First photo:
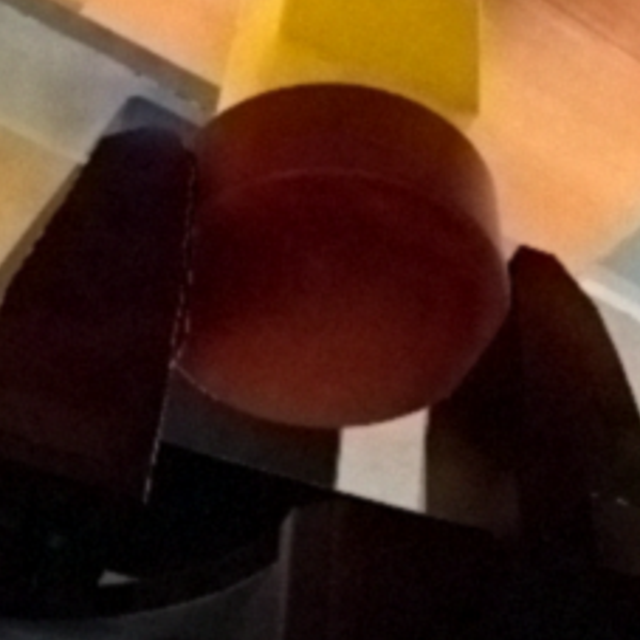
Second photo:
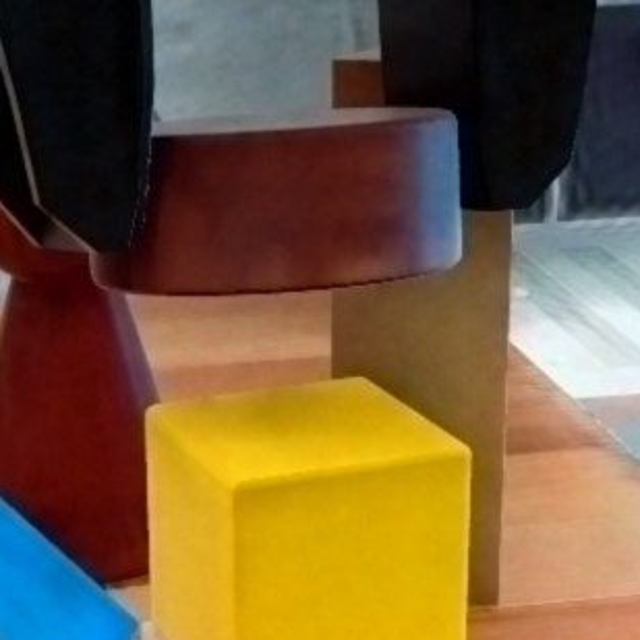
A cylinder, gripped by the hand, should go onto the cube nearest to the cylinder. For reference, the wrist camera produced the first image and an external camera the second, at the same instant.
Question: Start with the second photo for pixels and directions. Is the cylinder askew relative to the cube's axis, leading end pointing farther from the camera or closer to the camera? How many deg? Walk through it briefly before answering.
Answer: If it were straight, the cylinder would be seen about 75° from end-on
It's seen about 84° from end-on
Its tail end leans 84 - 75 = 9° farther from the camera, so its leading end points closer to the camera
Answer: closer, 9°
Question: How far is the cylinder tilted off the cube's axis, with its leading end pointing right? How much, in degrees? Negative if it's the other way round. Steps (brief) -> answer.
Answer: Leading end at (276, 273)
10 mm back along its center line: (271, 181)
If it were straight, that would be at (275, 183)
The difference has a component of 4.8 px left
At about 9.18 px/mm, that's 4.8 / 9.18 = 0.5 mm
Its tail end leans asin(0.5 / 10) = 3° that way, so its leading end points right
Answer: 3
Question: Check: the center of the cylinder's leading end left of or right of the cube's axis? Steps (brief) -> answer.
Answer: Leading end at (276, 273), cube at (303, 423)
Gap along the axis ≈ 16.3 mm
Pushed straight on, it lands at (277, 413)
Its miss has a component of 26.1 px left
Scale that way ≈ 8.89 px/mm
Offset = 26.1 / 8.89 = 2.9 mm
Answer: left
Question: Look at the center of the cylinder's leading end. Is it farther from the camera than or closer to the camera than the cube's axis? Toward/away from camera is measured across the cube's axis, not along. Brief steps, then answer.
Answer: The second photo: leading end at (276, 273), cube at (303, 423)
The first photo: leading end at (330, 217), cube at (336, 148)
Let g be the gap along the axis, d the offset away from the second photo's camera, and s the offset to the right in the second photo
s ≈ -2.9 mm
In the second photo it looks 16.6 mm out along the axis: 0.95 g + 0.32 d = 16.6
In the first photo it looks 8.3 mm out along the axis: 0.72 g - 0.52 d + 0.46 s = 8.3
Solving: g = 16.2 mm, d = 3.9 mm
Answer: farther
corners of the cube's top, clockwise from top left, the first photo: (276, 37), (483, 117), (388, 245), (200, 178)
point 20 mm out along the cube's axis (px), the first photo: (322, 266)
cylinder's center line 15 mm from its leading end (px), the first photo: (327, 304)
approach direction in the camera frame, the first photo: [0.11, -0.75, 0.65]
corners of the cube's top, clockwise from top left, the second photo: (140, 403), (366, 372), (476, 445), (231, 482)
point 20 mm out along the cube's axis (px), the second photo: (303, 248)
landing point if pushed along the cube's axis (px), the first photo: (341, 123)
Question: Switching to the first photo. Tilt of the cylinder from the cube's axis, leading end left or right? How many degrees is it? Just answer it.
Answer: left, 3°
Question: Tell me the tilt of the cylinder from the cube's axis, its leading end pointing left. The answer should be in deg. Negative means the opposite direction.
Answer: 3
